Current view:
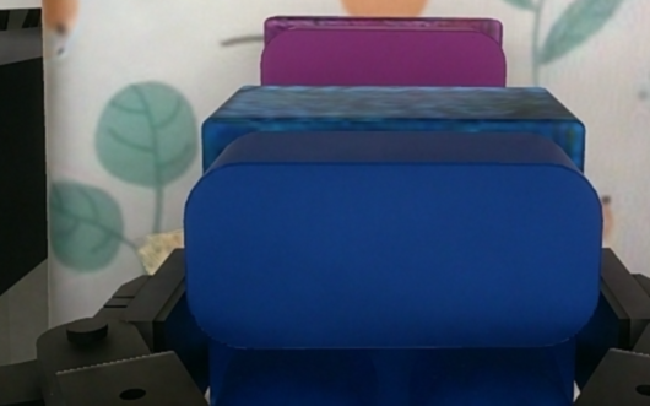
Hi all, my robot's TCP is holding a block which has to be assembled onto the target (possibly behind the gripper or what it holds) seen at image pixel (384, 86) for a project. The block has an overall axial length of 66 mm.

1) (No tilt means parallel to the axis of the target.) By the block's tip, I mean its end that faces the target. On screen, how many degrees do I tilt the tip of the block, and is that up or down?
2.5°, down

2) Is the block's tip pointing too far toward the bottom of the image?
No

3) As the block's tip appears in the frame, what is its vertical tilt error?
Tip tilted up

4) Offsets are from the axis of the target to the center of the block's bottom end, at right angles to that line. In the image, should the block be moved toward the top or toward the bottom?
Top

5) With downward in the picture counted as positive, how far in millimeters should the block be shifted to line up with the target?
-27.2 mm

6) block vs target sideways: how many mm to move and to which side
1.7 mm, left

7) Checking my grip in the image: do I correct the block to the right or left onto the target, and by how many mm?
Left, 1.7 mm

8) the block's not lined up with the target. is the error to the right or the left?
to the right
